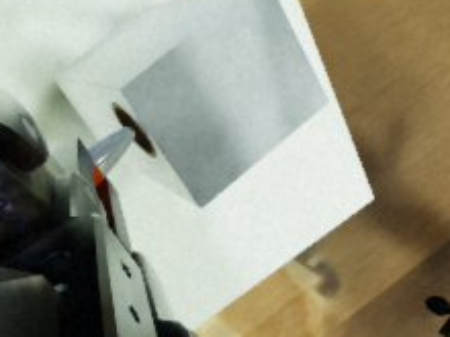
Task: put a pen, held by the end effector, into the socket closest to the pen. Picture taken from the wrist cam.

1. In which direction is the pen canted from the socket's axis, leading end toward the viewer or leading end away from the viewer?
away
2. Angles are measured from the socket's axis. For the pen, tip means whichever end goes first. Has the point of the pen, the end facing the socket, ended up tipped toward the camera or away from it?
Away from it
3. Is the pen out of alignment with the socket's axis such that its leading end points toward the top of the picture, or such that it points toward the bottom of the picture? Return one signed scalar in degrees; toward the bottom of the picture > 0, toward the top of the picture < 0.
-3
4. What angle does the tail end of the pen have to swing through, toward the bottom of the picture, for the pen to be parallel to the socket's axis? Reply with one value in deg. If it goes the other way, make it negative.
-3
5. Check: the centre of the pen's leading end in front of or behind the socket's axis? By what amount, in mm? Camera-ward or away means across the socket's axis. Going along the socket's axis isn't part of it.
Can't tell exactly from this view: probably between 10 mm in front and 2 mm behind. A closer look or another angle would help.
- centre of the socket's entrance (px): (133, 130)
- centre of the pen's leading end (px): (130, 131)
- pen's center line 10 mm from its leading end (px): (106, 153)
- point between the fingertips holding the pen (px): (65, 184)
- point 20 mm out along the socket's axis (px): (80, 173)
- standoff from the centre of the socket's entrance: 1 mm
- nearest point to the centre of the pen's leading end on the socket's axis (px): (131, 132)
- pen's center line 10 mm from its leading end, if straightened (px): (104, 152)
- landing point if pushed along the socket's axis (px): (132, 129)
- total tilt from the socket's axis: 10°
